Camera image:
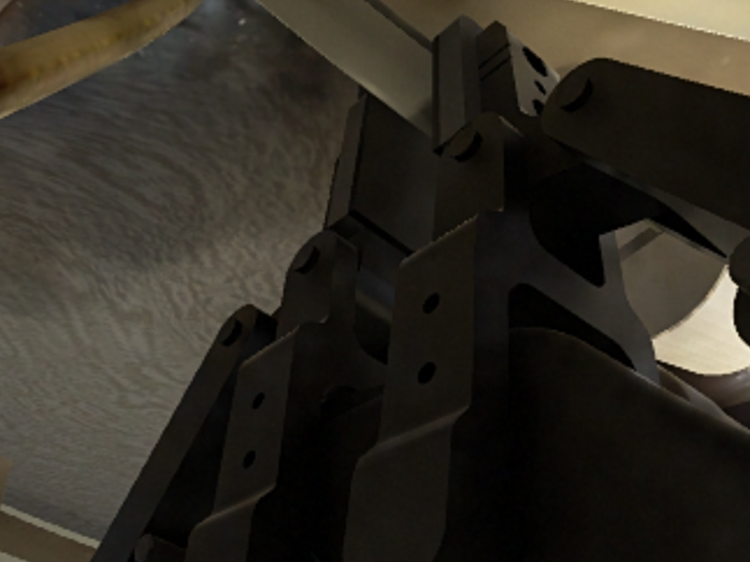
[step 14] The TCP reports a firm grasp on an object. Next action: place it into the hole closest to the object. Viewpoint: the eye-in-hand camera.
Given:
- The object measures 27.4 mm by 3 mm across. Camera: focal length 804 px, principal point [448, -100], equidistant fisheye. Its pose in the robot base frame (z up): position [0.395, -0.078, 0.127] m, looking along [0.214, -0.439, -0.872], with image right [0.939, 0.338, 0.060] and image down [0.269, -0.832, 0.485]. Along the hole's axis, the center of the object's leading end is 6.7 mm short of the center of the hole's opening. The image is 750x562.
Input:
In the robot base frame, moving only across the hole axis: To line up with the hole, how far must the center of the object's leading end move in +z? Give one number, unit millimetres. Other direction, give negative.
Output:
-4.5
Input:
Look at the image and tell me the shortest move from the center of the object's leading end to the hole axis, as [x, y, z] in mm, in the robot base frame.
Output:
[-0.3, -0.6, -4.5]
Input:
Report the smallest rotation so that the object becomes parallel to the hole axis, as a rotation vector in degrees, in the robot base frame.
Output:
[1, 3, 4]
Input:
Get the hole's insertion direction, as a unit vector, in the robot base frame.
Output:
[0.92, -0.38, 0.00]
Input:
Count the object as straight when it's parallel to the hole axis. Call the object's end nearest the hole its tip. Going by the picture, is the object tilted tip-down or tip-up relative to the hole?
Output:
tip-down
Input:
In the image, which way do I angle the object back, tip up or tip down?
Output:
Tip up
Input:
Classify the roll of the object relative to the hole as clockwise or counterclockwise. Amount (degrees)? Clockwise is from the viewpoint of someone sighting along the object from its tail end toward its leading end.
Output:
clockwise, 4 degrees
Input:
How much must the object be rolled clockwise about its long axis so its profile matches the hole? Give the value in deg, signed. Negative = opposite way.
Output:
-4
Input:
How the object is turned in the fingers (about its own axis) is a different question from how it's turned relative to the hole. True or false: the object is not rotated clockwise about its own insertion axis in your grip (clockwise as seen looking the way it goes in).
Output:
False
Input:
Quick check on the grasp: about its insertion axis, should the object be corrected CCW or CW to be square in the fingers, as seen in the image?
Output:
CCW
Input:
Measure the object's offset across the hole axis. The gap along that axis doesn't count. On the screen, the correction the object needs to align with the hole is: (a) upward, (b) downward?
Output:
(a) upward
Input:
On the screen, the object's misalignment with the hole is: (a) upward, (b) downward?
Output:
(b) downward
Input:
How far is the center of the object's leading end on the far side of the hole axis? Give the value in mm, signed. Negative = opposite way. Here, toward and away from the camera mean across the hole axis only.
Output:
-4.0
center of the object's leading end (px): [634, 242]
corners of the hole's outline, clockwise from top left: [599, 261], [687, 199], [692, 211], [603, 274]
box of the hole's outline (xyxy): [599, 199, 692, 274]
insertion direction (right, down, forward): [0.74, 0.57, 0.37]
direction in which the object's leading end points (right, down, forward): [0.69, 0.64, 0.34]
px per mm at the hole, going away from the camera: 2.9
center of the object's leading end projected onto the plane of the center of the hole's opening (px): [651, 250]
